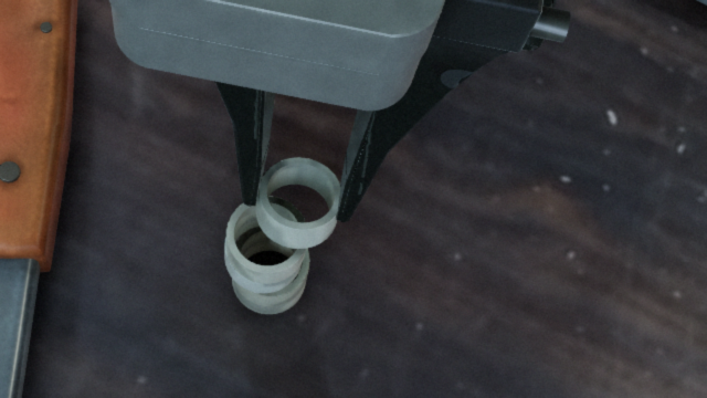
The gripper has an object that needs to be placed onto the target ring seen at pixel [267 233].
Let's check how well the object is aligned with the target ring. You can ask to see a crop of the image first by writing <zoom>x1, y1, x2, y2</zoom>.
<zoom>190, 100, 440, 350</zoom>
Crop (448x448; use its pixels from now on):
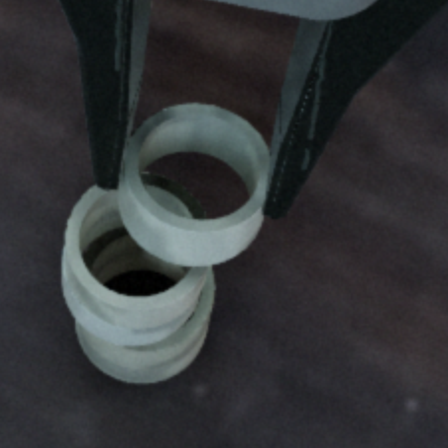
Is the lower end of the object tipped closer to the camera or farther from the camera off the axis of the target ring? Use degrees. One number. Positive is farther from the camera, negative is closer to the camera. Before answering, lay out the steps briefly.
If it were straight, the object would be seen about 20° from end-on
It's seen about 30° from end-on
Its tail end leans 30 - 20 = 10° farther from the camera, so its lower end points closer to the camera
=> -10
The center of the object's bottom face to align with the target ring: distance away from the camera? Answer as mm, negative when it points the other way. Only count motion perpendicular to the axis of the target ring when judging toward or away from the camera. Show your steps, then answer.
Lower end at [191, 202], target ring at [138, 239]
Gap along the axis ≈ 2.6 mm
Pushed straight on, it lands at [190, 208]
Its miss has a component of 38.6 px farther from the camera
Scale that way ≈ 6.52 px/mm
Offset = 38.6 / 6.52 = 5.9 mm
=> -5.9
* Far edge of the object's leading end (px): [199, 140]
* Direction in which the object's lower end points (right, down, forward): [-0.14, 0.50, 0.86]
